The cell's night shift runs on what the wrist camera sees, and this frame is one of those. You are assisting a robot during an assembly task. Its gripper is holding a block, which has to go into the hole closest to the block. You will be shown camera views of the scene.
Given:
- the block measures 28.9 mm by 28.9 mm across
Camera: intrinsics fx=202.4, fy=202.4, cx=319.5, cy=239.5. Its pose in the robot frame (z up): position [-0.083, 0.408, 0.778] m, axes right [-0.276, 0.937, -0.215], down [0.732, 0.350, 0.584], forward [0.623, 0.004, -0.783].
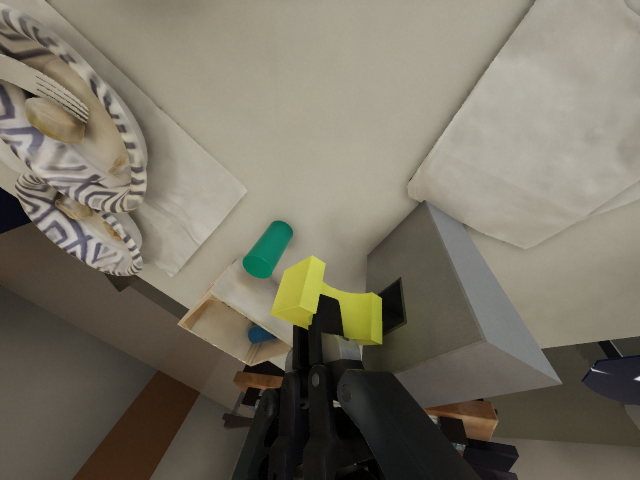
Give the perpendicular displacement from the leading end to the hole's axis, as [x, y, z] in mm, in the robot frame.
[-7.7, 1.6, -11.7]
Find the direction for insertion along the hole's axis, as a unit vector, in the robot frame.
[0.20, 0.98, 0.00]
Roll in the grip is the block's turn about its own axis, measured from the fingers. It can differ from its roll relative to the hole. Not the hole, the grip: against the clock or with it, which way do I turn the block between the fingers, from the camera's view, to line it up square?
against
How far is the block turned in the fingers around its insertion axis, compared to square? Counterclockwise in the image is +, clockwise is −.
-11°
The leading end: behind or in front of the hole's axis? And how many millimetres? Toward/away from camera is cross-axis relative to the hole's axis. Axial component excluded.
1.6 mm in front
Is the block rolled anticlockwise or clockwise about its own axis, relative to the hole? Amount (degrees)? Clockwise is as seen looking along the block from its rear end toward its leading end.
11° clockwise
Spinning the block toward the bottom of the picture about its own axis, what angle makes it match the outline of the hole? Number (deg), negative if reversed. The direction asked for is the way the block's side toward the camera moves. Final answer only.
-11
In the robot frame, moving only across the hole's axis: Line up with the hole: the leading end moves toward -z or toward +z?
-z
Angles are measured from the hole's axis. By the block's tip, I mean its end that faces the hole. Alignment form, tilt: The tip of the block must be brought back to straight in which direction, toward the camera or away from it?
The tip must be brought back 18° toward the camera.
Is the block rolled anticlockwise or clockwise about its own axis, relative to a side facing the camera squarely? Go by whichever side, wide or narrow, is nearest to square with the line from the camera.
Anticlockwise
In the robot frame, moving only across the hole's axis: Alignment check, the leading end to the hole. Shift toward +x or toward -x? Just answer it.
-x
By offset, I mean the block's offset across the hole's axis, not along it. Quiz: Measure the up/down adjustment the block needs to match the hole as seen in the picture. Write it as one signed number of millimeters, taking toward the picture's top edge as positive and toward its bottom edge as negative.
+14.0 mm
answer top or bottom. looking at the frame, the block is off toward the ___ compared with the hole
bottom
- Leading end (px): (364, 322)
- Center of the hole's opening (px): (385, 309)
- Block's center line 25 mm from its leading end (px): (337, 308)
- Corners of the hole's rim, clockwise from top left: (371, 301), (399, 280), (404, 321), (370, 340)
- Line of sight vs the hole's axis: 59°
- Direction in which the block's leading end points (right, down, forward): [0.76, 0.51, 0.42]
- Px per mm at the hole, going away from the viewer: 0.8
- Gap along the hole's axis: 11.4 mm
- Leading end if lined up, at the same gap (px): (371, 302)
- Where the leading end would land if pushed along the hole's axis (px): (378, 329)
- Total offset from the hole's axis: 14.1 mm
